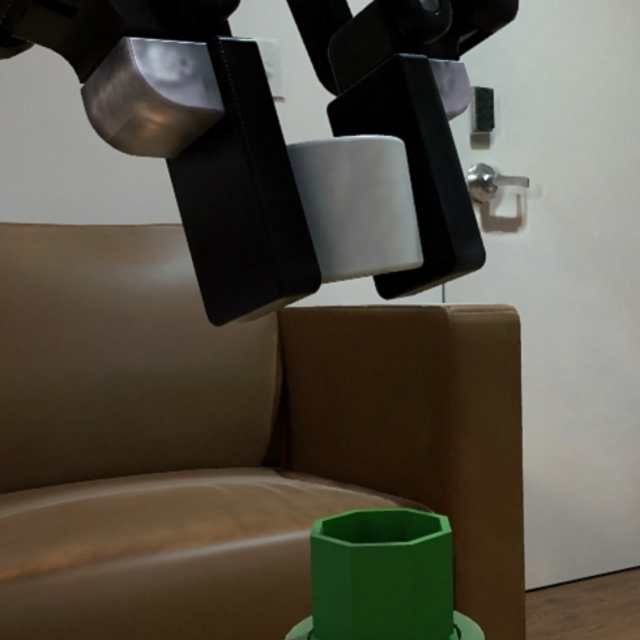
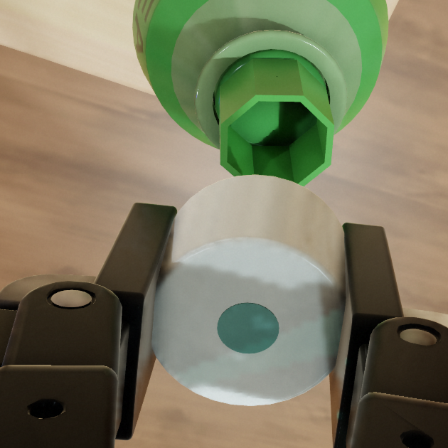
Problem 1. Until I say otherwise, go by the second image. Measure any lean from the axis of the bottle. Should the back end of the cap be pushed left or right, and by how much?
Right, 6.0°
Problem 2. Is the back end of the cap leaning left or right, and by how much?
Left, 6.0°
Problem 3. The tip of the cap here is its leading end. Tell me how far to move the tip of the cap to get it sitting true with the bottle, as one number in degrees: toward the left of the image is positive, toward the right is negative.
6.0°
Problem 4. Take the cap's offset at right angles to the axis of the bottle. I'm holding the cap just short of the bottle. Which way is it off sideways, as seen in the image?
Left.
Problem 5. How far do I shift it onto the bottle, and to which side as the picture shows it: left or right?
5.5 mm to the right
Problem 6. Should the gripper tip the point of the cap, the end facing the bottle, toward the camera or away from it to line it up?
Toward the camera
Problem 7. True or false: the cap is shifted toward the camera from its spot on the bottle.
True
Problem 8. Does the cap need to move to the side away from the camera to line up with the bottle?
Yes
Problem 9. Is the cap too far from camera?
No
